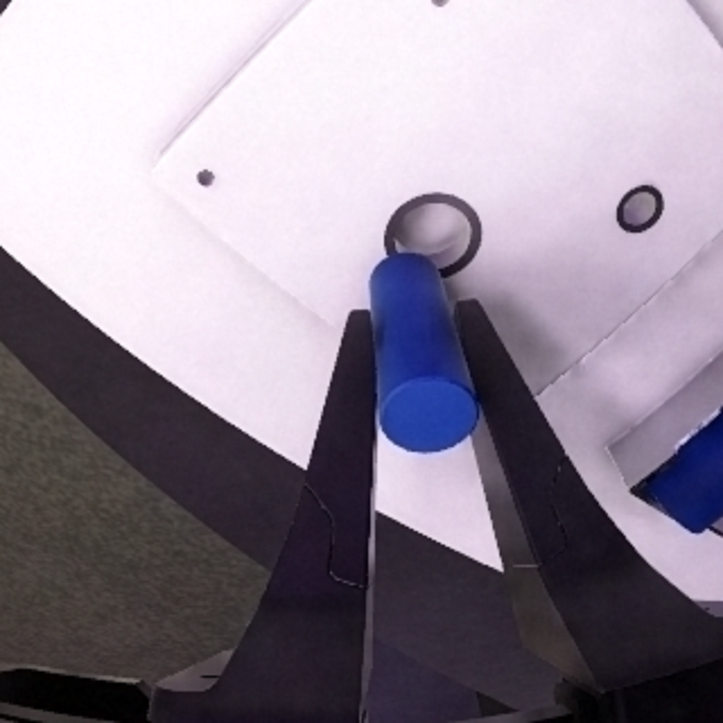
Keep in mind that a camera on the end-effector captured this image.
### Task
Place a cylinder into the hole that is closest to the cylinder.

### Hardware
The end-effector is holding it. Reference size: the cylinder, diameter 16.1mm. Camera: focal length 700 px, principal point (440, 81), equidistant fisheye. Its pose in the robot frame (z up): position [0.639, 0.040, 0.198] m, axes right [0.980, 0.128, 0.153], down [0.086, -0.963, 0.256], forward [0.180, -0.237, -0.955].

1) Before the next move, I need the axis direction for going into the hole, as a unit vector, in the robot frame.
[0.00, 0.00, -1.00]

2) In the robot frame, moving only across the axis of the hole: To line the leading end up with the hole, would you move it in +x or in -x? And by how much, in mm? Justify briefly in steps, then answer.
Move right ≈ 8.6 mm, along [0.94, 0.33, 0.00]
Move away from the camera ≈ -7.9 mm, along [0.33, -0.94, 0.00]
x: 8.6 × 0.94 + -7.9 × 0.33 = 5.5 mm
So: 5.5 mm +x

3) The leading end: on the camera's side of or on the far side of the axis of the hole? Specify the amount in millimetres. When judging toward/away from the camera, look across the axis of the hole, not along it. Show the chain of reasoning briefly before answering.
Leading end at (405, 283), hole at (433, 238)
Gap along the axis ≈ 3.1 mm
Pushed straight in, it lands at (403, 276)
Its miss has a component of 30.4 px away from the camera
Scale that way ≈ 3.84 px/mm
Offset = 30.4 / 3.84 = 7.9 mm
So: 7.9 mm to the far side

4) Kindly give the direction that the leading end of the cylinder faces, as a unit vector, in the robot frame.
[0.04, -0.08, -1.00]

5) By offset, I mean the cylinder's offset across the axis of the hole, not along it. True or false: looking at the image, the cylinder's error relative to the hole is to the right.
False

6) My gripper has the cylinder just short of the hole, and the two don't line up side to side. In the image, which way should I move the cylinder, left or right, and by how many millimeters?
Right, 8.6 mm

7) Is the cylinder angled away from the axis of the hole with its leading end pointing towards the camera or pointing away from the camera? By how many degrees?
5 deg away

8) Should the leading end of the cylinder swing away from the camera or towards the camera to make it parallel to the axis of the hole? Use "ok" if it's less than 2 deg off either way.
Towards

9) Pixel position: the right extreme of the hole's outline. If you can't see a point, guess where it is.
(471, 228)

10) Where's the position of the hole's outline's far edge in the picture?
(441, 270)

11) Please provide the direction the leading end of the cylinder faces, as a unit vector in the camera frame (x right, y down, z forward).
[-0.13, -0.18, 0.98]

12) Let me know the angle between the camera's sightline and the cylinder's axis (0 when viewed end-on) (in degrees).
27

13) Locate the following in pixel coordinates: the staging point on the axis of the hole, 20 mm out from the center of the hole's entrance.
(448, 284)

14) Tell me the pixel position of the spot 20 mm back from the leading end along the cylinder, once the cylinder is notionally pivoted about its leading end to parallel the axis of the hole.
(416, 335)

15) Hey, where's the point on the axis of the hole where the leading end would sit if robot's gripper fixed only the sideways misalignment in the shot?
(435, 244)

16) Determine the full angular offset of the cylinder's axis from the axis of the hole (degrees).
5
